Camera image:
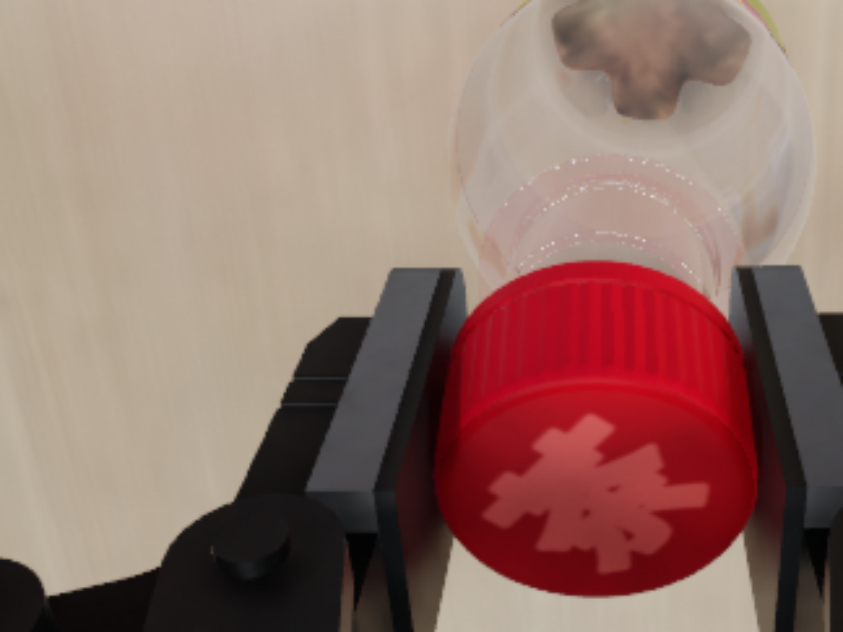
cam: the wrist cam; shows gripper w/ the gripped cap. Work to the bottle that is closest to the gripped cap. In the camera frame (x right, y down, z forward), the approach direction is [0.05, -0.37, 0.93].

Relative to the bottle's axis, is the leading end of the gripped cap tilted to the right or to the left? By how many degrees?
5° left

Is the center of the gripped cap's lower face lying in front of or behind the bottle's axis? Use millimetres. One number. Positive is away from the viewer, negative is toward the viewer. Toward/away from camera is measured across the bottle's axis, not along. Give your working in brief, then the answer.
Leading end at (597, 379), bottle at (604, 337)
Gap along the axis ≈ 11.2 mm
Pushed straight on, it lands at (605, 331)
Its miss has a component of 6.3 px toward the viewer
Scale that way ≈ 8.29 px/mm
Offset = 6.3 / 8.29 = 0.8 mm
=> -0.8

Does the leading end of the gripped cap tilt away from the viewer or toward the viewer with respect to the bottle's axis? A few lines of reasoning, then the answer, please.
Leading end at (597, 379)
10 mm back along its center line: (596, 451)
If it were straight, that would be at (589, 430)
The difference has a component of 21.4 px away from the viewer
At about 9.48 px/mm, that's 21.4 / 9.48 = 2.3 mm
Its back end leans asin(2.3 / 10) = 13° that way, so its leading end points toward the viewer
=> Toward
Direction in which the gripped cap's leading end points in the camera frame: [-0.02, -0.58, 0.82]
